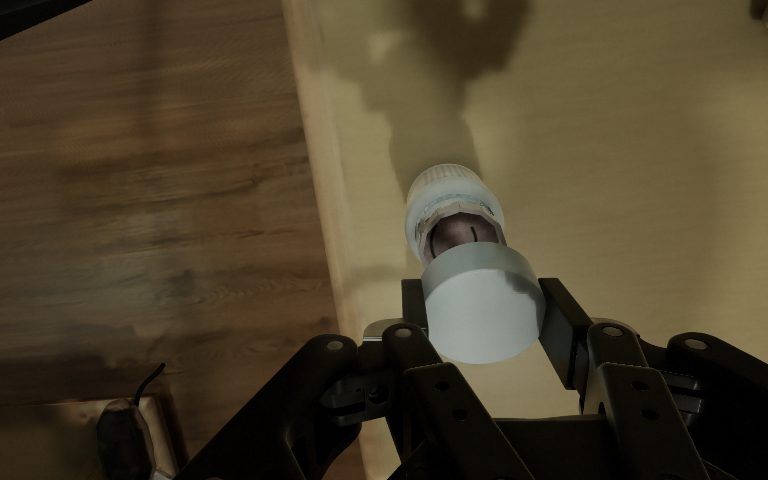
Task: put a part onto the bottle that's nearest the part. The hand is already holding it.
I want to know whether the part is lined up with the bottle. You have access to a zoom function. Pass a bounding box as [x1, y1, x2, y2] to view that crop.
[330, 150, 550, 370]
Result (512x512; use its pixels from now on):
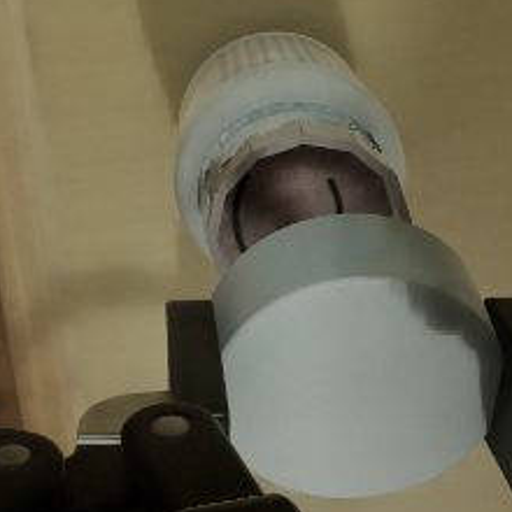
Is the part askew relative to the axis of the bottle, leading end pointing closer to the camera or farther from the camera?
closer
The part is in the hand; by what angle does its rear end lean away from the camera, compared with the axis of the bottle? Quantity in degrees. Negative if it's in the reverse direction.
14.5
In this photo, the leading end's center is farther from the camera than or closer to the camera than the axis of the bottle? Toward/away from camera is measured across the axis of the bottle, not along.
farther
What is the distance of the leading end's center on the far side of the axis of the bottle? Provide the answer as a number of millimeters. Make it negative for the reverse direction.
6.9
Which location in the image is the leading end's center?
[341, 327]
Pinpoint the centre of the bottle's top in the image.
[309, 232]
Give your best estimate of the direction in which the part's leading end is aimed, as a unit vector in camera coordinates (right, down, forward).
[0.04, -0.53, 0.85]
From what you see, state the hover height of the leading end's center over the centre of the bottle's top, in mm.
29.6 mm
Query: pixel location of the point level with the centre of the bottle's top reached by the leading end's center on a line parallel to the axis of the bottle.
[321, 264]
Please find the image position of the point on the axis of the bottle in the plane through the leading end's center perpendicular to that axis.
[327, 289]
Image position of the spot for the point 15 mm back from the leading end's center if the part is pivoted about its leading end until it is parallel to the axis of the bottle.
[354, 367]
